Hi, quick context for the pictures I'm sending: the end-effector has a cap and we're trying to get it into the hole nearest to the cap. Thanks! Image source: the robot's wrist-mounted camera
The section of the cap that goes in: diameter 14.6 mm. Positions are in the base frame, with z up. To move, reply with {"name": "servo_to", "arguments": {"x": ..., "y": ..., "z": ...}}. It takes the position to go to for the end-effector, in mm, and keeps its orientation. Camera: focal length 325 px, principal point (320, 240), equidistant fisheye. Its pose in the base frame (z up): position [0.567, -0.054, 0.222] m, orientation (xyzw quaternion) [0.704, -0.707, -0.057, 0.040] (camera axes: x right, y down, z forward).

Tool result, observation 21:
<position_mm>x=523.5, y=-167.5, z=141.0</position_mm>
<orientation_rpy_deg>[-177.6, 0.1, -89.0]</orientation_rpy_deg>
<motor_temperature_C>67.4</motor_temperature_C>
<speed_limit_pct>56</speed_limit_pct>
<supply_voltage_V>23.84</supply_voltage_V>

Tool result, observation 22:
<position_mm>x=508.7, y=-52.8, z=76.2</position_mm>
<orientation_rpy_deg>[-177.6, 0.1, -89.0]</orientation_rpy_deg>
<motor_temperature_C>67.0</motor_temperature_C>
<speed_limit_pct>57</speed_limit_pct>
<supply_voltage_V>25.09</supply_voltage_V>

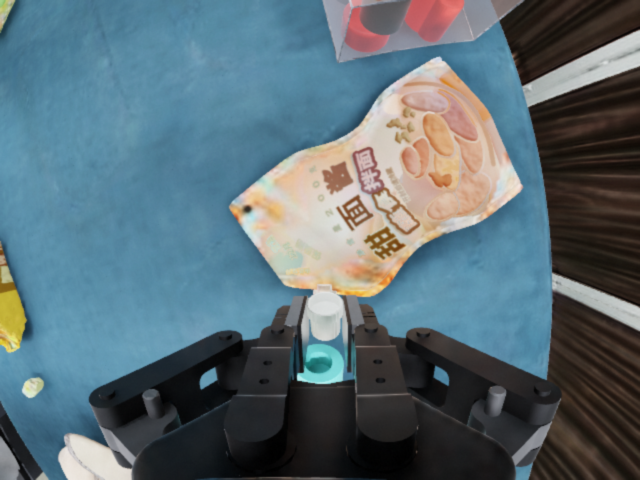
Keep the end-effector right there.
{"name": "servo_to", "arguments": {"x": 508.7, "y": -52.8, "z": 76.2}}
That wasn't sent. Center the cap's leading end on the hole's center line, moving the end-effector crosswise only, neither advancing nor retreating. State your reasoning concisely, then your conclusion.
Now at x=508.7, y=-52.8, z=76.2
Move by x=-1.1, y=4.0, z=2.6
x: 508.7 - 1.1 = 507.6
y: -52.8 + 4.0 = -48.8
z: 76.2 + 2.6 = 78.8
Answer: {"name": "servo_to", "arguments": {"x": 507.6, "y": -48.8, "z": 78.8}}
